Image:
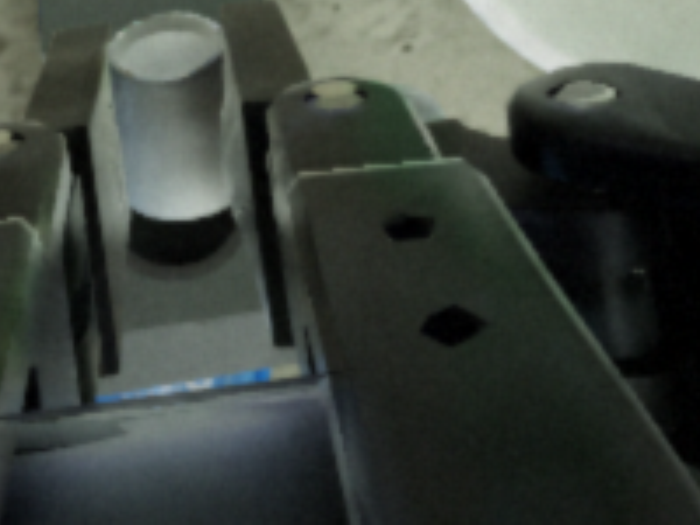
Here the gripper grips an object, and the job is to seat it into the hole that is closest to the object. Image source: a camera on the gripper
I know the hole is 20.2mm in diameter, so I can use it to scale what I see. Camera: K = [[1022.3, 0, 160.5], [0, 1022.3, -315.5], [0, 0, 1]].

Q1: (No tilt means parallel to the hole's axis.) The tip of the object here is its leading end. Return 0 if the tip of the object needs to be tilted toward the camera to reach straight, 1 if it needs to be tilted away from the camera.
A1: 1
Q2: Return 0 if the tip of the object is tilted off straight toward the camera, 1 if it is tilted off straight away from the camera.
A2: 0
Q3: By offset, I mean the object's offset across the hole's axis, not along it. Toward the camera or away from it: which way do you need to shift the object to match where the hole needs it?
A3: Away
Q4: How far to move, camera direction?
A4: 12.8 mm away from the camera.
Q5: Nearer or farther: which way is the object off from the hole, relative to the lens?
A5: Nearer
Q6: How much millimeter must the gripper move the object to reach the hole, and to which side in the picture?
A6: 1.7 mm to the left
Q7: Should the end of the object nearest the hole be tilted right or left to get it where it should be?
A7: left
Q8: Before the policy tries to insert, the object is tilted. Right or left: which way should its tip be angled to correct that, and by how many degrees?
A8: Left, 9 degrees
